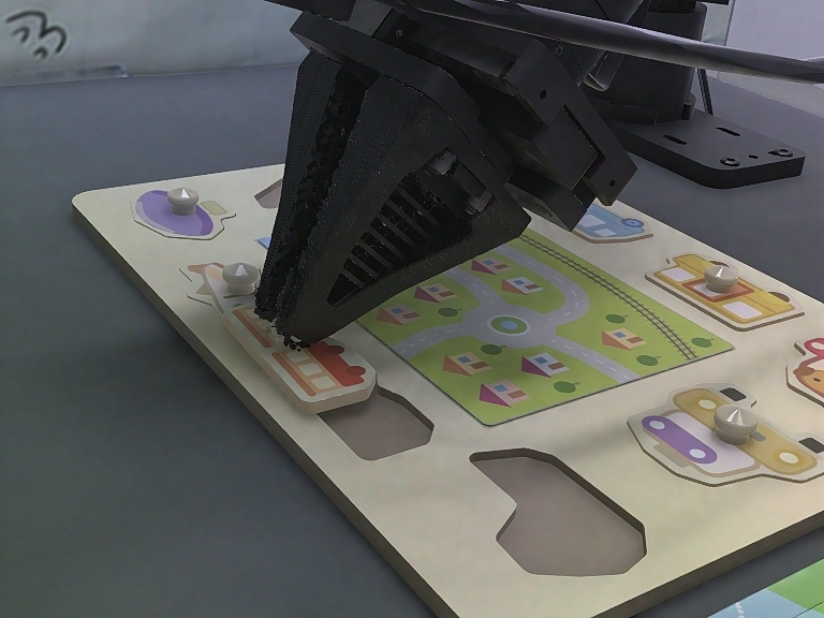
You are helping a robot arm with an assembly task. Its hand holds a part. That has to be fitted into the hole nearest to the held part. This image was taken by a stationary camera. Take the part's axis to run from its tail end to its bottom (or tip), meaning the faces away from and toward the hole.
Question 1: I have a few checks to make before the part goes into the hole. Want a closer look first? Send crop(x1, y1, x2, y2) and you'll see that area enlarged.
crop(60, 138, 540, 618)
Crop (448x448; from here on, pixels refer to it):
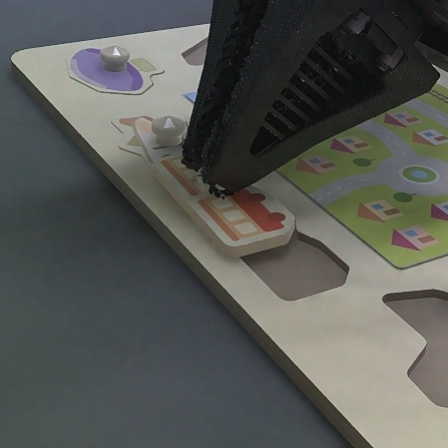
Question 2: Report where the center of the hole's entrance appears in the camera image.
(271, 239)
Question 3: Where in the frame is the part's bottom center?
(223, 202)
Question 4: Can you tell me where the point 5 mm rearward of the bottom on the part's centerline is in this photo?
(223, 188)
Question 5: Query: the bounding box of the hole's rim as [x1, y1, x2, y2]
[194, 191, 346, 298]
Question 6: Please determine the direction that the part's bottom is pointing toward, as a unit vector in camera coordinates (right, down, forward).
[-0.07, 0.88, 0.46]
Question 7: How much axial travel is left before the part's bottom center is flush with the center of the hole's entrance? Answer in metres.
0.0018 m
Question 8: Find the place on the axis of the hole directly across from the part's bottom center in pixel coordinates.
(271, 234)
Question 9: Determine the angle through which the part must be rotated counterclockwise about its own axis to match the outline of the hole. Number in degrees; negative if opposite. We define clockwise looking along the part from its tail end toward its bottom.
1
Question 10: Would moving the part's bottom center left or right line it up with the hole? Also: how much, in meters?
0.0160 m right
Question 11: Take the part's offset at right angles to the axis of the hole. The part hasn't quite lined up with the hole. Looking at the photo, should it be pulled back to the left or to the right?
It should be pulled back to the right.
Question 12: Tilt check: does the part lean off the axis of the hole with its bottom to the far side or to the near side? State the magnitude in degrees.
1° to the far side
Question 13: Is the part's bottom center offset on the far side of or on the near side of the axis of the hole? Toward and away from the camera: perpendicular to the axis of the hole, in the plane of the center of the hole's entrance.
Far side
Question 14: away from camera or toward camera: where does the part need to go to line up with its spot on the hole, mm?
toward camera, 19.2 mm
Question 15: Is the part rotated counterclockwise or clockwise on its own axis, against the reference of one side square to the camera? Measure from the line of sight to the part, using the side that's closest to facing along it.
Counterclockwise
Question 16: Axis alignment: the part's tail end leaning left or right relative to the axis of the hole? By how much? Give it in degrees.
1° left
